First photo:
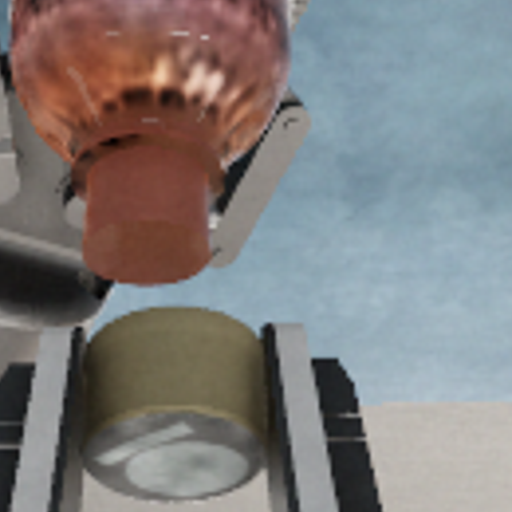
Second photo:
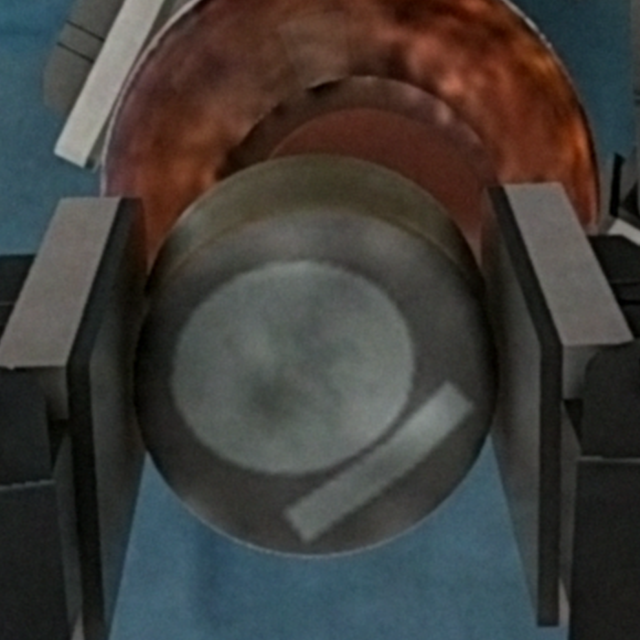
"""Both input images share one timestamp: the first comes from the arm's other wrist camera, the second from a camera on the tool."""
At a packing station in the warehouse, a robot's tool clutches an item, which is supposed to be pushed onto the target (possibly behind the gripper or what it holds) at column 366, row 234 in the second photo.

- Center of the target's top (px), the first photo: (146, 255)
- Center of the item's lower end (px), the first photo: (174, 358)
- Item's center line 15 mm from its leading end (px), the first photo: (174, 445)
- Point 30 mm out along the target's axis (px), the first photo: (142, 414)
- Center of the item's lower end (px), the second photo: (315, 322)
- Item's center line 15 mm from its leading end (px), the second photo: (318, 375)
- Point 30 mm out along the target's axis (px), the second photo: (380, 268)
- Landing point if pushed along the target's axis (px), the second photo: (313, 290)
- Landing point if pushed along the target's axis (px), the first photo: (175, 239)
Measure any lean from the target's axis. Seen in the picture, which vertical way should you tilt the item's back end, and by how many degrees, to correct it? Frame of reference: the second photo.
Up, 8°
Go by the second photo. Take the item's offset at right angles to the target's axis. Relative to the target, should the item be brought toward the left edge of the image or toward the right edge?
It should be brought toward the right edge.
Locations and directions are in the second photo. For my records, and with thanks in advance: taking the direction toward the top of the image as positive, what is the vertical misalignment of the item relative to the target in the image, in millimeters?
-6 mm
